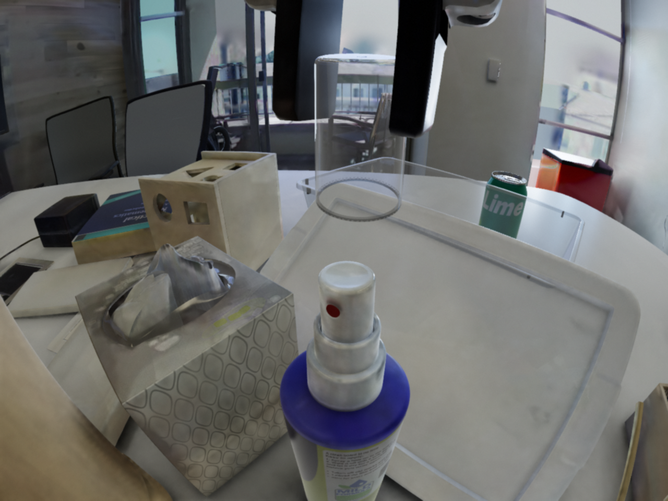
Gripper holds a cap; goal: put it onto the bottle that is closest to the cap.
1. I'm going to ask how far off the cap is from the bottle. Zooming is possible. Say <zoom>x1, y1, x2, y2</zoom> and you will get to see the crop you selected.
<zoom>210, 20, 560, 370</zoom>
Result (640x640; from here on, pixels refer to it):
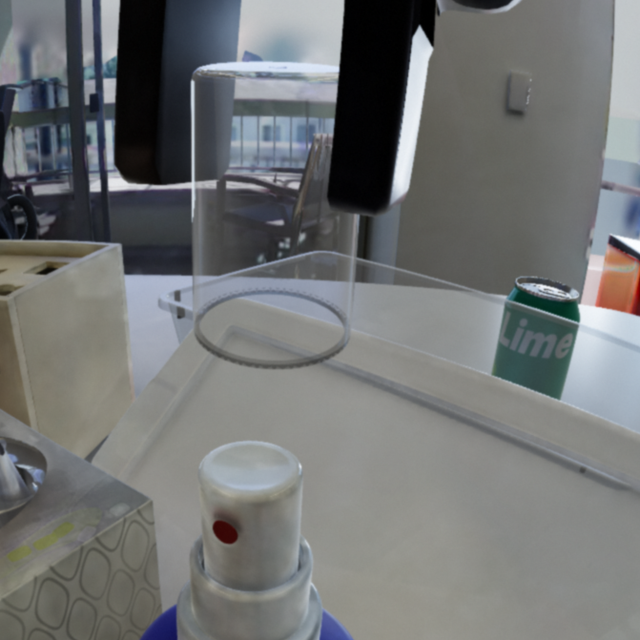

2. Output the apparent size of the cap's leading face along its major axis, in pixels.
157

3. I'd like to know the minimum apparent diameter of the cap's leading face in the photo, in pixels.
77

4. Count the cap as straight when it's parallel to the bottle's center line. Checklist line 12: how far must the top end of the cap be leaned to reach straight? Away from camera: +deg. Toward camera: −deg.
8.0°

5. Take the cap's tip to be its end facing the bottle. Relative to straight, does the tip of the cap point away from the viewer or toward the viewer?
away

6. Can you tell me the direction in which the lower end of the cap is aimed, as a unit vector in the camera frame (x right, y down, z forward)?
[0.01, 0.78, 0.62]

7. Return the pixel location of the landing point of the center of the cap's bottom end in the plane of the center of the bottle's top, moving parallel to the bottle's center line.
(268, 440)

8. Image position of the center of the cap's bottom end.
(272, 326)

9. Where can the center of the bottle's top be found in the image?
(250, 466)

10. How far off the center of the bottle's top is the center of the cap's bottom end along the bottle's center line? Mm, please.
19.8 mm

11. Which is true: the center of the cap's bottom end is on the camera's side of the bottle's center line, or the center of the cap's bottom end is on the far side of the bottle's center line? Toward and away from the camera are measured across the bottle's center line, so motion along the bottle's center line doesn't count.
far side

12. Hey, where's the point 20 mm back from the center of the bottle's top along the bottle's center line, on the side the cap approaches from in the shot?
(252, 344)

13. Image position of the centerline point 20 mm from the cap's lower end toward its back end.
(275, 194)

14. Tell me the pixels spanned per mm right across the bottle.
6.6

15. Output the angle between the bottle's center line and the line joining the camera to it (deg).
55.1

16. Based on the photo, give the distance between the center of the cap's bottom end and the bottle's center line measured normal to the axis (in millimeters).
7.8
